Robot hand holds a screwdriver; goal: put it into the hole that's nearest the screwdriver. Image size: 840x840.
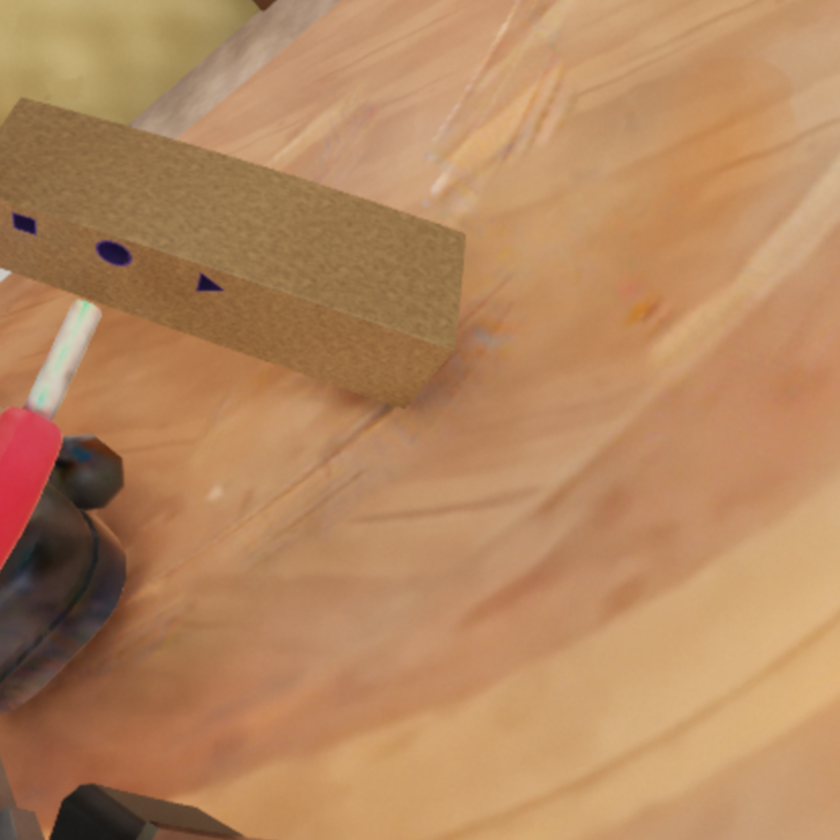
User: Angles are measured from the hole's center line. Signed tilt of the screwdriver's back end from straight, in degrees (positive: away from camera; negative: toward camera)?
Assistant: +8°
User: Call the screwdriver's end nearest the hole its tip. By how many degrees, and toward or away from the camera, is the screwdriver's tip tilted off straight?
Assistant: 8 degrees, toward the camera.
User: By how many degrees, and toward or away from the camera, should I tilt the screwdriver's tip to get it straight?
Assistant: 8 degrees, away from the camera.
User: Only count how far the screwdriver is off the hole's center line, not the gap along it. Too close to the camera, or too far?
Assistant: Too close.
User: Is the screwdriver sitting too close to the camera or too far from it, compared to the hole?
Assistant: Too close
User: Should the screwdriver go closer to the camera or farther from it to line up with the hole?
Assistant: Farther
